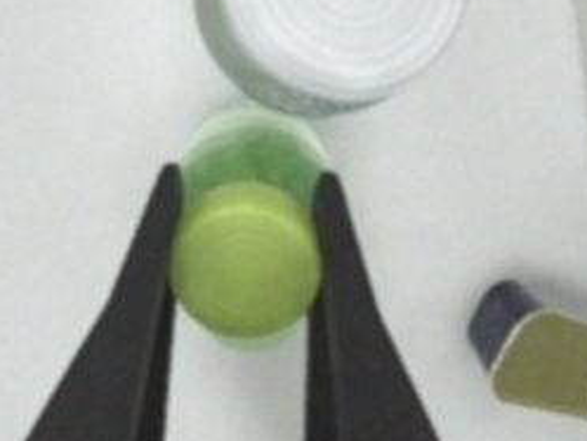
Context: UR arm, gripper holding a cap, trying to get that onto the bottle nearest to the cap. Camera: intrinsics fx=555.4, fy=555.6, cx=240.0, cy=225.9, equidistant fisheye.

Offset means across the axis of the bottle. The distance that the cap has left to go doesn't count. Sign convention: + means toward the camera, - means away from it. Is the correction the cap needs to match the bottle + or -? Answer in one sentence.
The correction is -.
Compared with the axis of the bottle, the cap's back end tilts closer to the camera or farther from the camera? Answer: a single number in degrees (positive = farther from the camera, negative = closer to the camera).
+1
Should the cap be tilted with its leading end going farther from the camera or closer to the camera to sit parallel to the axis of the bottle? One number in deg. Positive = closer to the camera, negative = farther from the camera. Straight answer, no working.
-1
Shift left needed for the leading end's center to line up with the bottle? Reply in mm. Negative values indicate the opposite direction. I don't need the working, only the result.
-1.3
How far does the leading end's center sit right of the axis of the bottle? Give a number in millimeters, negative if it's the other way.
-1.3
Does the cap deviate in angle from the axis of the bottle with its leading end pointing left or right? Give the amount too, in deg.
1° right
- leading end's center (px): (245, 251)
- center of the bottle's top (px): (251, 306)
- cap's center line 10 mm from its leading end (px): (244, 271)
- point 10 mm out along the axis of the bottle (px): (251, 327)
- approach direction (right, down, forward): [0.01, -0.33, 0.94]
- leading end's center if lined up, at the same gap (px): (251, 321)
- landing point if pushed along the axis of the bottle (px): (245, 239)
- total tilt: 1°
